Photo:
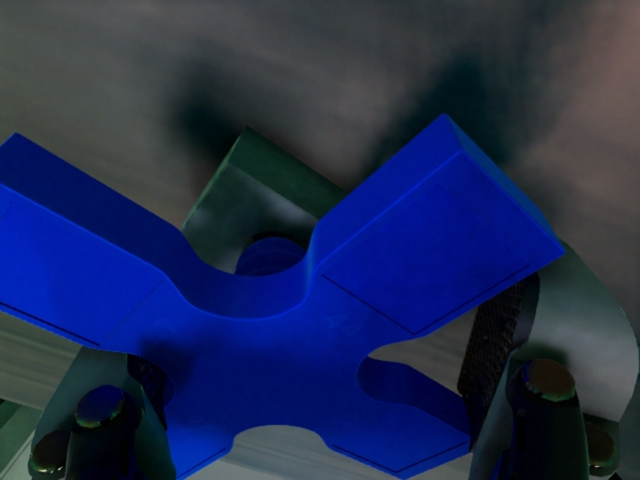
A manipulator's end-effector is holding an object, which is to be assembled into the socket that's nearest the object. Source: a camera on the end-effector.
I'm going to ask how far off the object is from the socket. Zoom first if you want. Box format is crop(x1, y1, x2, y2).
crop(90, 170, 340, 420)
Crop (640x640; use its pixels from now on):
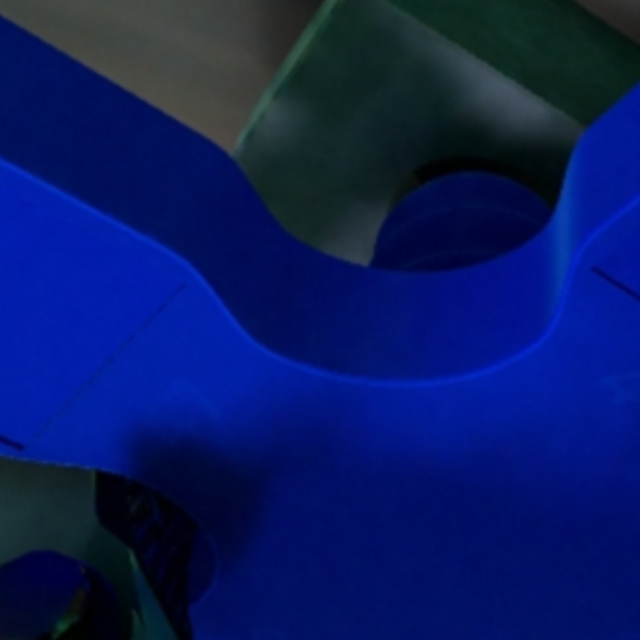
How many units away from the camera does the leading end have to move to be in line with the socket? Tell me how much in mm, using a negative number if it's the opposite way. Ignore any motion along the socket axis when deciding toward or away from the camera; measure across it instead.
5.2
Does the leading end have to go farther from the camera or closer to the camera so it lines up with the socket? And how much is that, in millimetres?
farther, 5.2 mm
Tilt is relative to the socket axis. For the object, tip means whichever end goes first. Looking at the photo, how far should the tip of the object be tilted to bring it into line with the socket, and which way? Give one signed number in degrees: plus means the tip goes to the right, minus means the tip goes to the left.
6.9°
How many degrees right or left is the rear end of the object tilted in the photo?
6.9° right.
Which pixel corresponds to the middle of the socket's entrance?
(480, 230)
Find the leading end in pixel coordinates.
(478, 224)
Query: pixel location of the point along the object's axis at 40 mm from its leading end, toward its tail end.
(449, 534)
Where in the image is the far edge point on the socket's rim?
(463, 293)
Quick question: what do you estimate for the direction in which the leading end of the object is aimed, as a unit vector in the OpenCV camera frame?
[-0.01, -0.65, 0.76]
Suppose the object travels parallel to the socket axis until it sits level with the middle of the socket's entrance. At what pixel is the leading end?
(485, 199)
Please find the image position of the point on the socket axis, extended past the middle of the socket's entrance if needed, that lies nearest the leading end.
(473, 256)
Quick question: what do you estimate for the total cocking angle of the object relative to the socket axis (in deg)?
7.1°
